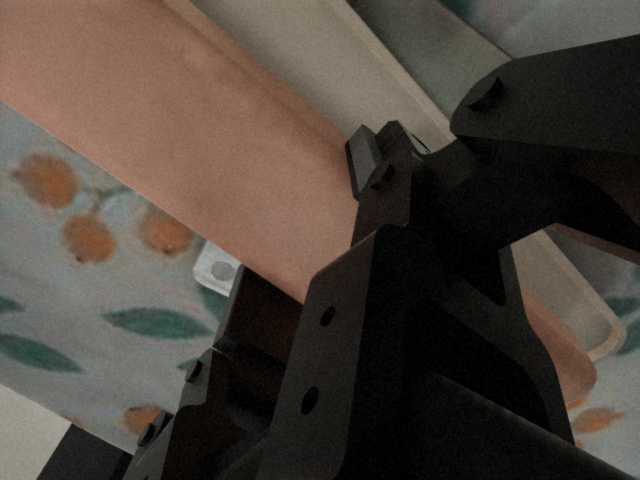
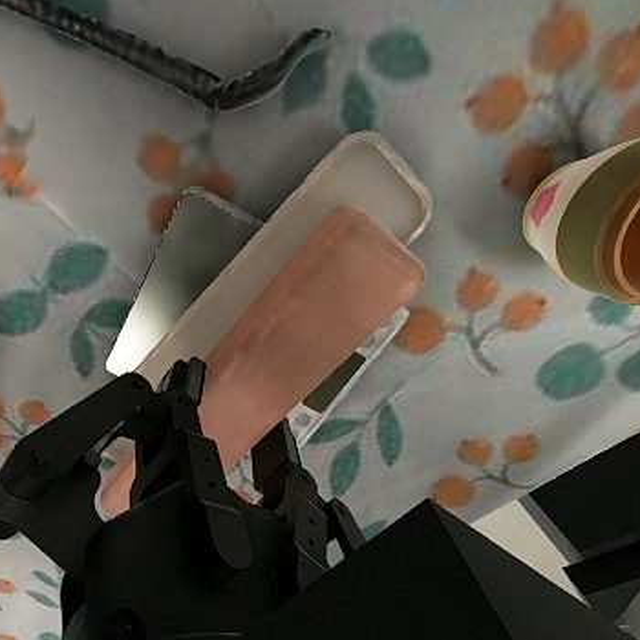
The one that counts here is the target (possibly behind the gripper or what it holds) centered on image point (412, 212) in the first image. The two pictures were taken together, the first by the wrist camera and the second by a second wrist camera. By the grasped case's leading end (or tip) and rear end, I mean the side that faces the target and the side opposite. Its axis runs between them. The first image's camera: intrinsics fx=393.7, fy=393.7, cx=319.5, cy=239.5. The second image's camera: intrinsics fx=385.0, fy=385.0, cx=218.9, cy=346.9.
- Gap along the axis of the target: 4.4 mm

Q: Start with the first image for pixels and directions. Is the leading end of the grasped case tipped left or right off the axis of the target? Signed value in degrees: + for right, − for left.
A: +1

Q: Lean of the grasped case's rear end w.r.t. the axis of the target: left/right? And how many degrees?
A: 1° left
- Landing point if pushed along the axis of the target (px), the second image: (232, 387)
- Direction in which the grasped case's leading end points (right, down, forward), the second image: [0.06, -0.47, 0.88]
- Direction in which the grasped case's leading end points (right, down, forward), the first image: [0.06, -0.49, 0.87]
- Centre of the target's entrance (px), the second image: (230, 342)

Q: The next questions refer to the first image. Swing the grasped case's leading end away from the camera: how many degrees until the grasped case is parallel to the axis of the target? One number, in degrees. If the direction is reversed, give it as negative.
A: -1
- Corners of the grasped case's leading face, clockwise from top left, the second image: (344, 193), (422, 262), (163, 514), (100, 481)
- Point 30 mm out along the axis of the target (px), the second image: (229, 373)
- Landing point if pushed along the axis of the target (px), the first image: (330, 211)
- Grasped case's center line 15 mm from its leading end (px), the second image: (231, 410)
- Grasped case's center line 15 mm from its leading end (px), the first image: (328, 241)
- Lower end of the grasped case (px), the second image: (232, 392)
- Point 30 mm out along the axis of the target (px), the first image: (433, 265)

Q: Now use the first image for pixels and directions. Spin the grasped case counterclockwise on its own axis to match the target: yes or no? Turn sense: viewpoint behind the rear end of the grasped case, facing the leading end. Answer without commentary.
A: No

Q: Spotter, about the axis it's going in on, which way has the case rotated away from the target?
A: Counterclockwise
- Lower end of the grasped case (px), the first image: (330, 218)

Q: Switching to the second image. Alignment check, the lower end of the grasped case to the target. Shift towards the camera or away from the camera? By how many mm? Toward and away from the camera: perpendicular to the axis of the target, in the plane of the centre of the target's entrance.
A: 25.7 mm towards

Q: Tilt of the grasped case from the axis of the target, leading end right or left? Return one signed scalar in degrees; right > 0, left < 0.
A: +1

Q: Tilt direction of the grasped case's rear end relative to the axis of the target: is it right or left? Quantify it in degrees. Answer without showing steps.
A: 1° left
